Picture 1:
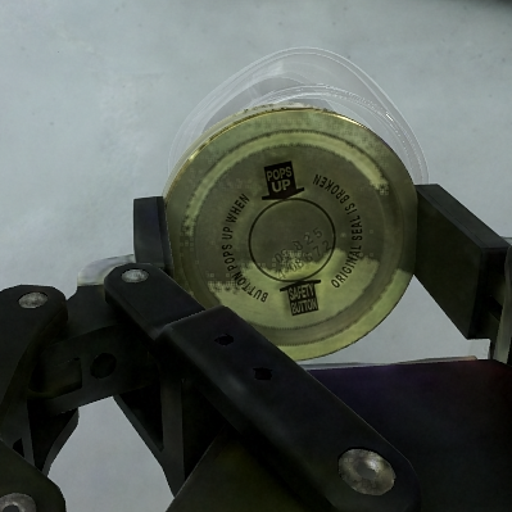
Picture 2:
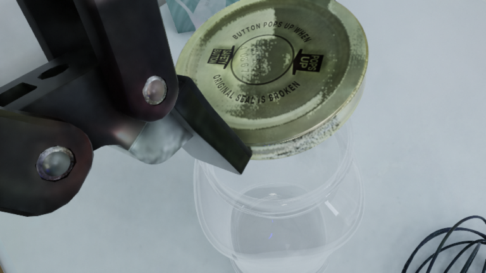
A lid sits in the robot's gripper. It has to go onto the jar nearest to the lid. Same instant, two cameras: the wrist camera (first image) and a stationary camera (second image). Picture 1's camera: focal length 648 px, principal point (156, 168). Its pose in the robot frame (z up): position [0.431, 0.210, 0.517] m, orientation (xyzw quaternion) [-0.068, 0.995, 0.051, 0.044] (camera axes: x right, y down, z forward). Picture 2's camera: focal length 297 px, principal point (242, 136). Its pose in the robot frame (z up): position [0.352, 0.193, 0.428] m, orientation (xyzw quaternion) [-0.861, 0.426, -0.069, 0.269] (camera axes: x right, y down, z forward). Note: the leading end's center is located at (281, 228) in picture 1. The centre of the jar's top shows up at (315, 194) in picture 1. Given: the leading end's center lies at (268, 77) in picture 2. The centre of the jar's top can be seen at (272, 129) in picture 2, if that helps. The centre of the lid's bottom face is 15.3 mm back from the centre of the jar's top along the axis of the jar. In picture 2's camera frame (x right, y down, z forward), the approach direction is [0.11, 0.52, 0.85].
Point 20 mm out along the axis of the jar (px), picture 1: (327, 204)
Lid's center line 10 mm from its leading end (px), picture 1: (290, 240)
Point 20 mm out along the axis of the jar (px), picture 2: (270, 96)
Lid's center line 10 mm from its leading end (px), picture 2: (262, 58)
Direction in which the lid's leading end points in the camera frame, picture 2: [0.27, 0.46, 0.85]
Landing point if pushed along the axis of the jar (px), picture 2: (269, 103)
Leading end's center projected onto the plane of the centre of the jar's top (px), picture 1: (276, 218)
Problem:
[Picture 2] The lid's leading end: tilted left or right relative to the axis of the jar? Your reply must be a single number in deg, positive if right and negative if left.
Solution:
9
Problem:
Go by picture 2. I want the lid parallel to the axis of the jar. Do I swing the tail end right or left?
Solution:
Right
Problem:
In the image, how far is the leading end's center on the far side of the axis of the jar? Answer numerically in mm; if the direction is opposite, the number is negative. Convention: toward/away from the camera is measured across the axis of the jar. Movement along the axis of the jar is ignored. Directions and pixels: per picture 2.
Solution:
12.9
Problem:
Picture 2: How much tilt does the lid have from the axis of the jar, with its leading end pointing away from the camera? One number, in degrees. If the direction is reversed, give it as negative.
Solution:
3
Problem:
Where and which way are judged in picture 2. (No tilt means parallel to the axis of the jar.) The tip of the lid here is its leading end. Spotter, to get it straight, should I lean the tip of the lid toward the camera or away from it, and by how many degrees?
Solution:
Toward the camera, 3°
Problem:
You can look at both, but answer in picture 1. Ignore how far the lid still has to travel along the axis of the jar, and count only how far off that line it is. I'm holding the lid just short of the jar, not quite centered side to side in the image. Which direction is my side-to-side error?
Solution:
Leftward.
